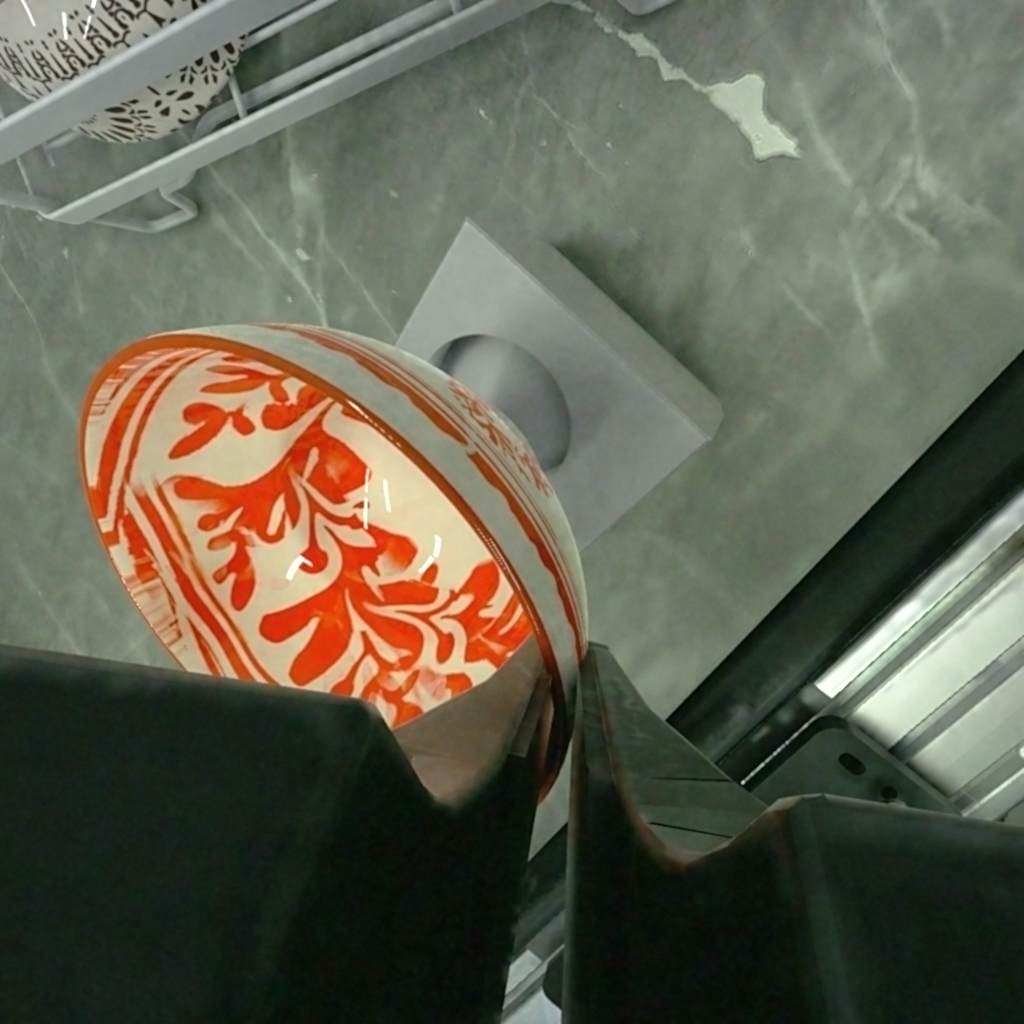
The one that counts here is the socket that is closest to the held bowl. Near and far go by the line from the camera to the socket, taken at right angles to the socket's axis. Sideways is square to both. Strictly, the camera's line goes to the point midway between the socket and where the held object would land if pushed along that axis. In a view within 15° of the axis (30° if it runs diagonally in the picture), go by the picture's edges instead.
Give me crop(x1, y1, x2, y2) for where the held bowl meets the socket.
crop(160, 170, 740, 750)
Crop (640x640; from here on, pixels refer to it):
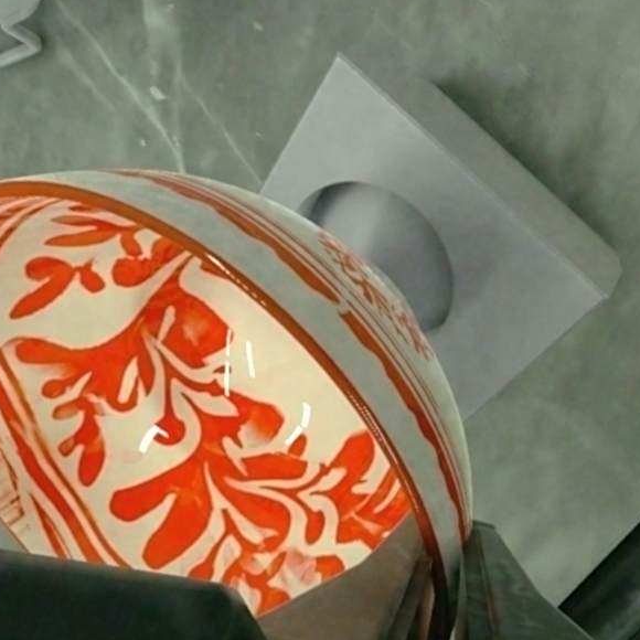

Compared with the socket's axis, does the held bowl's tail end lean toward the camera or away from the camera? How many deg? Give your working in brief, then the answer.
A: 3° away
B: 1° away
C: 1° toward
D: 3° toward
If it were straight, the held bowl would be seen about 41° from end-on
It's seen about 44° from end-on
Its tail end leans 44 - 41 = 3° away from the camera, so its leading end points toward the camera
Final answer: A

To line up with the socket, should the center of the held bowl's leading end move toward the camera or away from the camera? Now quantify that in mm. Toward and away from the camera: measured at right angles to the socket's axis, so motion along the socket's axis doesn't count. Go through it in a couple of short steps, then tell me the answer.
Leading end at (335,333), socket at (365,273)
Gap along the axis ≈ 41.8 mm
Pushed straight in, it lands at (407,265)
Its miss has a component of 36.3 px toward the camera
Scale that way ≈ 2.9 px/mm
Offset = 36.3 / 2.9 = 12.5 mm
Final answer: 12.5 mm away
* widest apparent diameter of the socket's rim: 188 px
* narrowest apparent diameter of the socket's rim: 150 px
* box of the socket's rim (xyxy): [285, 181, 452, 354]
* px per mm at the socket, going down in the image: 3.5
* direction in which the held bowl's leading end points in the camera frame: [0.47, -0.51, 0.73]
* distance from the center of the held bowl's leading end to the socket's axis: 14.0 mm
